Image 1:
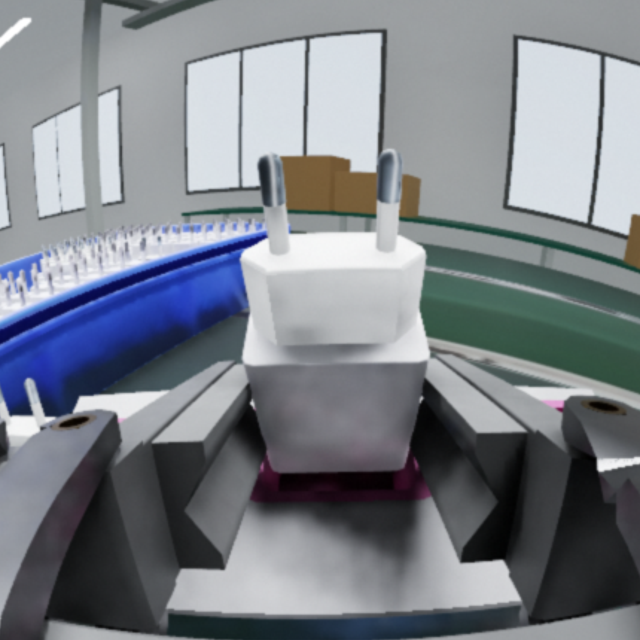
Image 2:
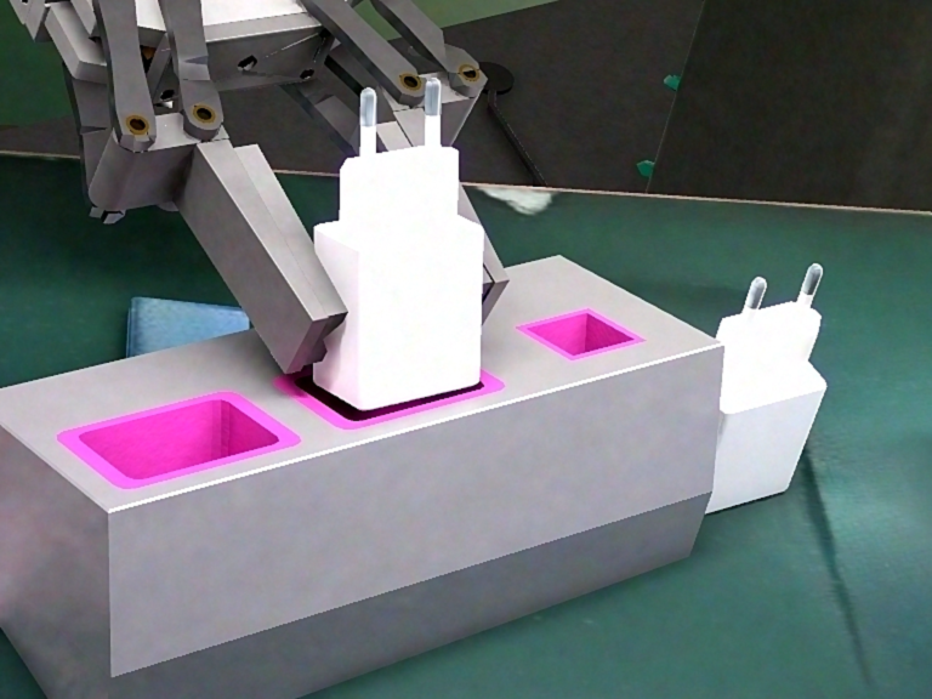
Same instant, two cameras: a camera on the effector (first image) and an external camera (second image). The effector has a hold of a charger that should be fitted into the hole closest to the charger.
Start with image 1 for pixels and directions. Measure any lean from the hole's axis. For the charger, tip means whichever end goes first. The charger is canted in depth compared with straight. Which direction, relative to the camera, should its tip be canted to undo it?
Toward the camera
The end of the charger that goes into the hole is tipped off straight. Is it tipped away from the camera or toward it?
away
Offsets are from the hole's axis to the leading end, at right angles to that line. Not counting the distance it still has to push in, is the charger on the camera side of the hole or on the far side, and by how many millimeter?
On the far side, 2.7 mm.
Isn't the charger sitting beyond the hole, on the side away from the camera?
Yes
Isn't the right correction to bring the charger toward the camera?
Yes
